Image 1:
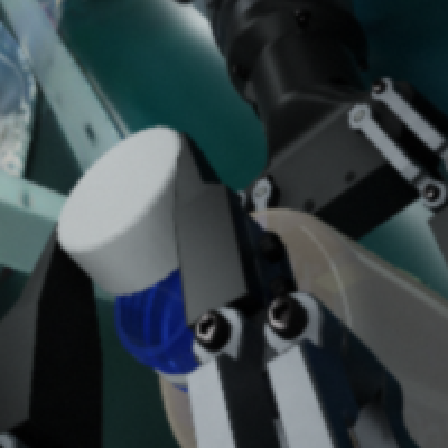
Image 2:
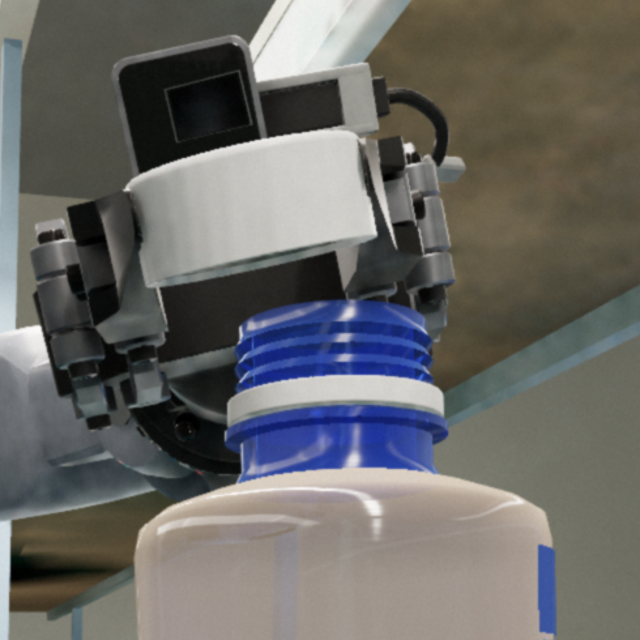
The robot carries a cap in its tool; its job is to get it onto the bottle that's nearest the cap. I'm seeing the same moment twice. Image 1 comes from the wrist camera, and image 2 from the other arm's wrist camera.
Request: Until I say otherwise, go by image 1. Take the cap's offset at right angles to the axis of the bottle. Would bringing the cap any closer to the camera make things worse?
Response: Yes
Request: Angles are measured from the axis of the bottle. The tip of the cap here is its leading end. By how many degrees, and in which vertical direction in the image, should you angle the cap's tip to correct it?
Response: 18° up
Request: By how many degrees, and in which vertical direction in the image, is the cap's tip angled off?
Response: 18° down
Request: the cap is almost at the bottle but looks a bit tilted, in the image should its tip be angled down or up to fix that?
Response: its tip should be angled up.
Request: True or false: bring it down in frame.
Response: True
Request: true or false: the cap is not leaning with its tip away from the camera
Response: true
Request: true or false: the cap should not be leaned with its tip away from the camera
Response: false
